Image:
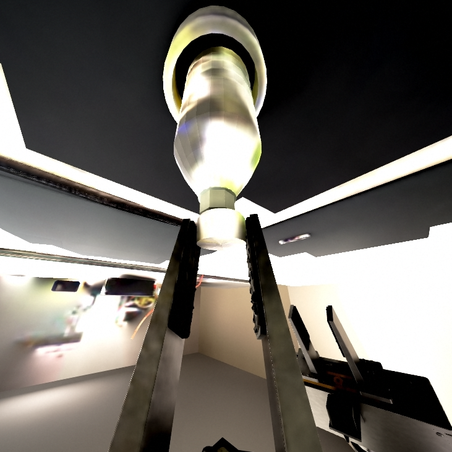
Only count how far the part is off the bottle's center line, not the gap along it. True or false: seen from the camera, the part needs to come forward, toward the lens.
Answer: False

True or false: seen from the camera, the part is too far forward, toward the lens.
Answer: True

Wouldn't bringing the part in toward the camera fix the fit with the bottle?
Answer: No

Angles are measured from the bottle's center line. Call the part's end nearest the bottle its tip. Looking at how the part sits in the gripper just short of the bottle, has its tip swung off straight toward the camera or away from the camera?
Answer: Its tip has swung 3° toward the camera.

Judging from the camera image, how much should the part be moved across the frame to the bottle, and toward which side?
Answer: 2.3 mm toward the left

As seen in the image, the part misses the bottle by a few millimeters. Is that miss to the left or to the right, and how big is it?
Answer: To the right, 2.3 mm

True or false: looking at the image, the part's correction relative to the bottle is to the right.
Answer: False
